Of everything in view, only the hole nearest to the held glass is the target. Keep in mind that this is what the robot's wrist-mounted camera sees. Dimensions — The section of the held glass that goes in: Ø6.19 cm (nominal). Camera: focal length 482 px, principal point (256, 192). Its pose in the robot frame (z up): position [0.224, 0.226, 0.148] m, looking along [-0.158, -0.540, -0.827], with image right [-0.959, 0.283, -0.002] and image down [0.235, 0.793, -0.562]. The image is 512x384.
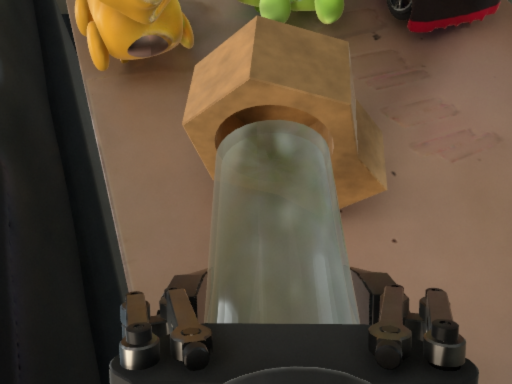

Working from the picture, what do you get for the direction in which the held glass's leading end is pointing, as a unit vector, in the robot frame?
[-0.26, -0.96, -0.01]
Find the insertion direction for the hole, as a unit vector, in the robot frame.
[-0.36, -0.93, 0.00]
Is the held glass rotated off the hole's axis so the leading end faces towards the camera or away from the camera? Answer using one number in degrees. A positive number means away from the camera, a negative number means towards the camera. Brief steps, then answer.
Leading end at (272, 159)
50 mm back along its center line: (276, 241)
If it were straight, that would be at (266, 242)
The difference has a component of 0.8 px towards the camera
At about 1.01 px/mm, that's 0.8 / 1.01 = 0.8 mm
Its back end leans asin(0.8 / 50) = 1° that way, so its leading end points away from the camera
Final answer: 1
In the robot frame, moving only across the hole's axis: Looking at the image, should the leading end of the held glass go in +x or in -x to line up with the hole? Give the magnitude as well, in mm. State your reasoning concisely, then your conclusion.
Move right ≈ 0.1 mm, along [-0.93, 0.36, -0.02]
Move away from the camera ≈ -0.4 mm, along [0.02, -0.01, -1.00]
x: 0.1 × -0.93 + -0.4 × 0.02 = -0.1 mm
Final answer: -x, 0.1 mm
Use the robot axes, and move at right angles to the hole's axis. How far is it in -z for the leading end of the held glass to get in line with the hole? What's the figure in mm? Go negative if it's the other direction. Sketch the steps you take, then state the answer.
Move right ≈ 0.1 mm, along [-0.93, 0.36, -0.02]
Move away from the camera ≈ -0.4 mm, along [0.02, -0.01, -1.00]
z: 0.1 × -0.02 + -0.4 × -1.0 = 0.4 mm
Final answer: -0.4
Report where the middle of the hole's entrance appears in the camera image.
(273, 147)
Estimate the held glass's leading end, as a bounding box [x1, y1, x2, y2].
[215, 119, 329, 191]
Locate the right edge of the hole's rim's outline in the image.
(333, 151)
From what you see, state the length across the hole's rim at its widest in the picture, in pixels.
119 px
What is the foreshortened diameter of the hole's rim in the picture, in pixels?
76 px
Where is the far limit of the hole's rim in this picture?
(271, 181)
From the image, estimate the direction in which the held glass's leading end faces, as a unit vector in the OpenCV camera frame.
[-0.02, -0.82, 0.57]
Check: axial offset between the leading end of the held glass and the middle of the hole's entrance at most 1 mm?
No
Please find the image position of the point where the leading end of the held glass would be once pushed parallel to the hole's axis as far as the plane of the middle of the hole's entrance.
(273, 147)
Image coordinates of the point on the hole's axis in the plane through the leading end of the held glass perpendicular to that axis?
(272, 158)
